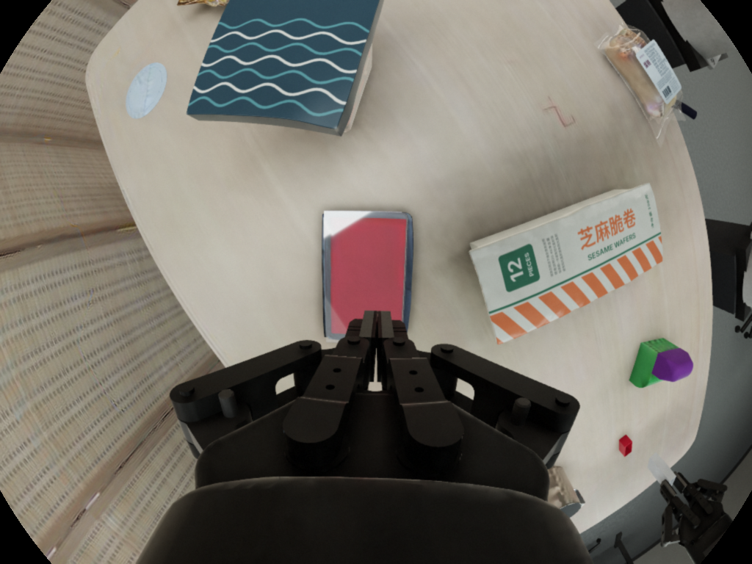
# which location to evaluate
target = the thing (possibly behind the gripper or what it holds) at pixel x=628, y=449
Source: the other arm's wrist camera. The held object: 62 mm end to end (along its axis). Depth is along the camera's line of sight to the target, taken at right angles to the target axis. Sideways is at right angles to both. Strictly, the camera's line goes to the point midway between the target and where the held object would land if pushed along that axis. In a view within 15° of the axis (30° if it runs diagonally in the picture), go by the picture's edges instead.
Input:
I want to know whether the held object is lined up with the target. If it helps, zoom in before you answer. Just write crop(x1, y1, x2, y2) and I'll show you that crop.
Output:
crop(600, 410, 700, 510)
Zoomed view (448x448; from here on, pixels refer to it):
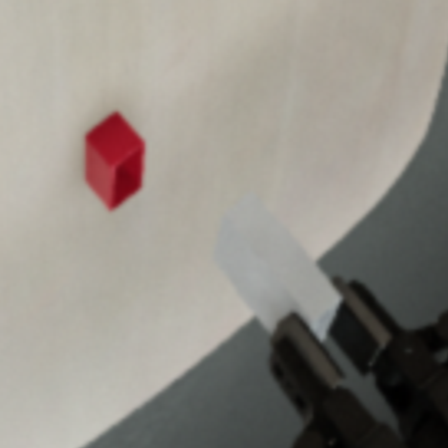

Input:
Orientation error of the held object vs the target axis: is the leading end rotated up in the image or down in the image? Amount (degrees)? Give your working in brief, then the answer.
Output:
Leading end at x=231, y=225
10 mm back along its center line: x=245, y=242
If it were straight, that would be at x=245, y=241
The difference has a component of 0.3 px down in the image
At about 2.77 px/mm, that's 0.3 / 2.77 = 0.1 mm
Its rear end leans asin(0.1 / 10) = 1° that way, so its leading end points up in the image
Final answer: up, 1 deg

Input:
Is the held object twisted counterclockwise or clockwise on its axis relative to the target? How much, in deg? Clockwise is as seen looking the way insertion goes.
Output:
clockwise, 3 deg

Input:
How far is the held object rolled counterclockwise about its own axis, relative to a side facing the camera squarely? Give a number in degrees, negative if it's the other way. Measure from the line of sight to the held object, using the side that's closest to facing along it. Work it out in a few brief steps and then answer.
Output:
Across its leading end, its midline runs from x=217, y=237 to x=246, y=214
Square to the camera, that would run from x=217, y=240 to x=245, y=210
So it's rolled about 25° clockwise
Final answer: -25
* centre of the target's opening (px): x=127, y=177
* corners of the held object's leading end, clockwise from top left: x=223, y=213, x=252, y=190, x=239, y=236, x=211, y=259
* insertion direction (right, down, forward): [0.03, -0.24, 0.97]
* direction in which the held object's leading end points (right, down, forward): [0.03, -0.25, 0.97]
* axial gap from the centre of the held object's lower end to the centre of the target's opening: 53.0 mm
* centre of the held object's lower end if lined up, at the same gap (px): x=197, y=261
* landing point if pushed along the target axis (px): x=159, y=143
